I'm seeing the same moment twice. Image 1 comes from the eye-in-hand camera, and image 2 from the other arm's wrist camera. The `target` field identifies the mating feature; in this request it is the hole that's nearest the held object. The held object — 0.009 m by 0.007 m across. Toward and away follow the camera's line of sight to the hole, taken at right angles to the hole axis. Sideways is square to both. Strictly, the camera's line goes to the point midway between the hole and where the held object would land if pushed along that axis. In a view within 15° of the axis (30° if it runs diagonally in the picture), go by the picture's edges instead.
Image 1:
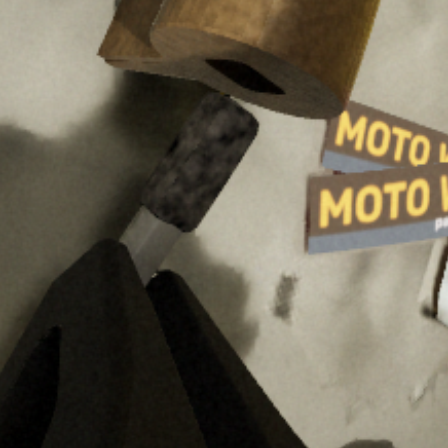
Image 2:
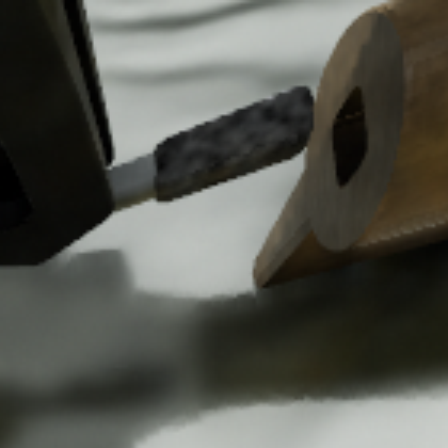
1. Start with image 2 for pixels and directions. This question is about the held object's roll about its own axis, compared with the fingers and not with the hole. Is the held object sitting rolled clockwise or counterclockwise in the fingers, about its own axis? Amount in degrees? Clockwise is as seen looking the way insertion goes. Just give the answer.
clockwise, 14 degrees
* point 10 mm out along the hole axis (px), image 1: (221, 135)
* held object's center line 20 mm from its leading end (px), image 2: (152, 176)
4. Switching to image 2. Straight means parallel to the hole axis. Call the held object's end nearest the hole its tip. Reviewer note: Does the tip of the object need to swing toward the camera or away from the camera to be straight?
The tip needs to swing 11° away from the camera.
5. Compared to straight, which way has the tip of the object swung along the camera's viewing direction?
Toward the camera
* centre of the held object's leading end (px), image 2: (311, 116)
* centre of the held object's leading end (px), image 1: (236, 104)
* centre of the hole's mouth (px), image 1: (245, 76)
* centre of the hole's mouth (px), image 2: (349, 138)
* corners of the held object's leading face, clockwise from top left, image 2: (314, 76), (315, 131), (307, 155), (306, 102)
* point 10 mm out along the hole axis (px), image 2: (268, 165)
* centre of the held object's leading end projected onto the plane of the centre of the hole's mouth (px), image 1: (250, 69)
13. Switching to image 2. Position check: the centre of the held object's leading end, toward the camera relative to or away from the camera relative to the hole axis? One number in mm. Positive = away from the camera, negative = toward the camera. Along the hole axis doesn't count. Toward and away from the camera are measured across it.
-2.2
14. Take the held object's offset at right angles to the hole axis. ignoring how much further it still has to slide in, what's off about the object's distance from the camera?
it's too close
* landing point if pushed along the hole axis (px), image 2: (359, 100)
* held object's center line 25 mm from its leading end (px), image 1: (142, 248)
